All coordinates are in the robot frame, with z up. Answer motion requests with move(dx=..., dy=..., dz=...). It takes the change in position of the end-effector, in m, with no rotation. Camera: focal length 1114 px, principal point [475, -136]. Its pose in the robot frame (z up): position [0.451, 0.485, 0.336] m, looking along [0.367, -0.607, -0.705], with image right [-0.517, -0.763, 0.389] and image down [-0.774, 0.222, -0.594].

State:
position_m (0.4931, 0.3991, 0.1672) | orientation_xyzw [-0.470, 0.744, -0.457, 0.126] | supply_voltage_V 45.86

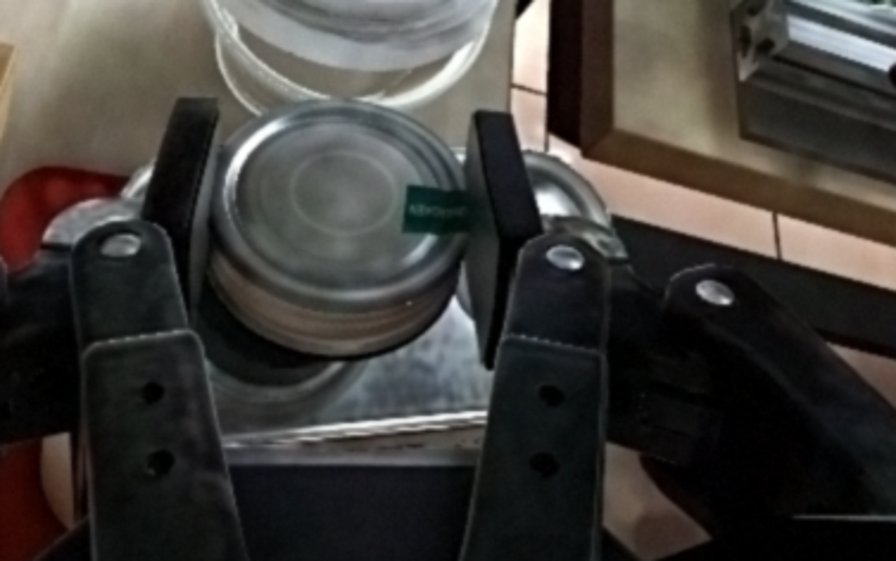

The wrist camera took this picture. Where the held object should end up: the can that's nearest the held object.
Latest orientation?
[-0.470, 0.744, -0.457, 0.126]
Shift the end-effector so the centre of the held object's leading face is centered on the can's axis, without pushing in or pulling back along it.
move(dx=0.0076, dy=-0.0077, dz=0.0000)
